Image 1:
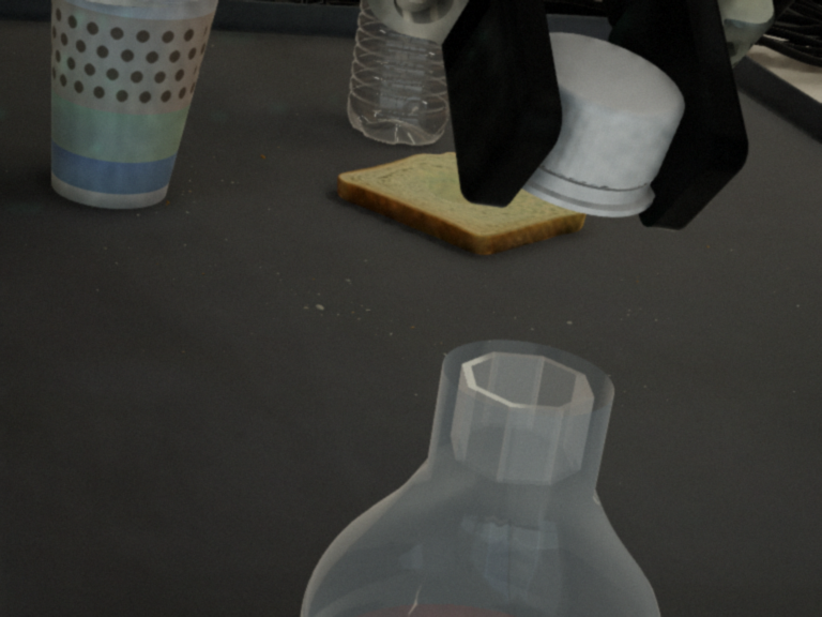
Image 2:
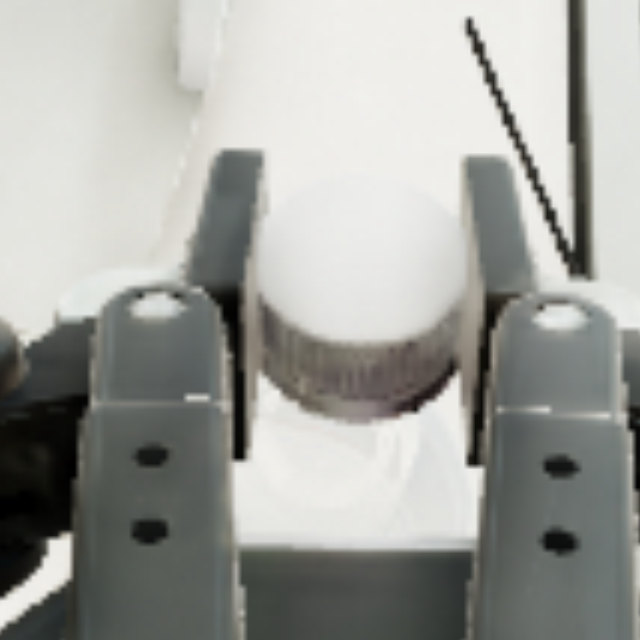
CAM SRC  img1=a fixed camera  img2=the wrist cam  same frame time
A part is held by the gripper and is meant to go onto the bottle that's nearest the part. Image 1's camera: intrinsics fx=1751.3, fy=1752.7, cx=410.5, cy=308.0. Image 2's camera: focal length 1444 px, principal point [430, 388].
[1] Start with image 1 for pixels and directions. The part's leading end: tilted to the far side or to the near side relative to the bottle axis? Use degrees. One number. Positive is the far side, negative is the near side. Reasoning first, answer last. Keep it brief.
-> Leading end at [566, 168]
10 mm back along its center line: [589, 110]
If it were straight, that would be at [578, 104]
The difference has a component of 2.6 px to the near side
At about 1.79 px/mm, that's 2.6 / 1.79 = 1.5 mm
Its tail end leans asin(1.5 / 10) = 9° that way, so its leading end points to the far side
Answer: 9
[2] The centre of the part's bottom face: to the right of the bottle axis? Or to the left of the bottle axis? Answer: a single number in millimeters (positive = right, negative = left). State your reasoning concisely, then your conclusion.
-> Leading end at [566, 168], bottle at [527, 380]
Gap along the axis ≈ 35.4 mm
Pushed straight on, it lands at [528, 381]
Its miss has a component of 1.0 px right
Scale that way ≈ 6.37 px/mm
Offset = 1.0 / 6.37 = 0.2 mm
Answer: 0.2
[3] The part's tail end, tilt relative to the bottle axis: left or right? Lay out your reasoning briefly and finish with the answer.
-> Leading end at [566, 168]
10 mm back along its center line: [589, 110]
If it were straight, that would be at [578, 104]
The difference has a component of 12.5 px right
At about 6.82 px/mm, that's 12.5 / 6.82 = 1.8 mm
Its tail end leans asin(1.8 / 10) = 10° that way, so its leading end points left
Answer: Right
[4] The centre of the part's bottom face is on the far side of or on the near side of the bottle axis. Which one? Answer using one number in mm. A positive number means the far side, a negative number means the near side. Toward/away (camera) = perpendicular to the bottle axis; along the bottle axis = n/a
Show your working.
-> Image 1: leading end at [566, 168], bottle at [527, 380]
Image 2: leading end at [358, 331], bottle at [329, 420]
Let g be the gap along the axis, d the offset away from image 1's camera, and s the offset to the right in image 1
s ≈ 0.2 mm
In image 1 it looks 32.3 mm out along the axis: 0.91 g + 0.41 d = 32.3
In image 2 it looks 11.7 mm out along the axis: 0.32 g - 0.94 d + 0.14 s = 11.7
Solving: g = 35.6 mm, d = -0.3 mm
Answer: -0.3
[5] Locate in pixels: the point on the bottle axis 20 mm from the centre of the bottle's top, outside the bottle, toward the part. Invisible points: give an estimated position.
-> [548, 263]
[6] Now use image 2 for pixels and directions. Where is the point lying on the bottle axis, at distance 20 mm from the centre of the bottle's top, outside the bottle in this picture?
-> [345, 374]
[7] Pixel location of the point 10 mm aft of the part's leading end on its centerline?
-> [360, 285]
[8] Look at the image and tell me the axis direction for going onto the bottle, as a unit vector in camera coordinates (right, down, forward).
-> [-0.17, 0.33, 0.93]
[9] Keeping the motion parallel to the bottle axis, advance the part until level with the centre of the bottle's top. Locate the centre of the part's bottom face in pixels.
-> [329, 418]
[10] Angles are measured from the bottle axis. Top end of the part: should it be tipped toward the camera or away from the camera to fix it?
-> toward
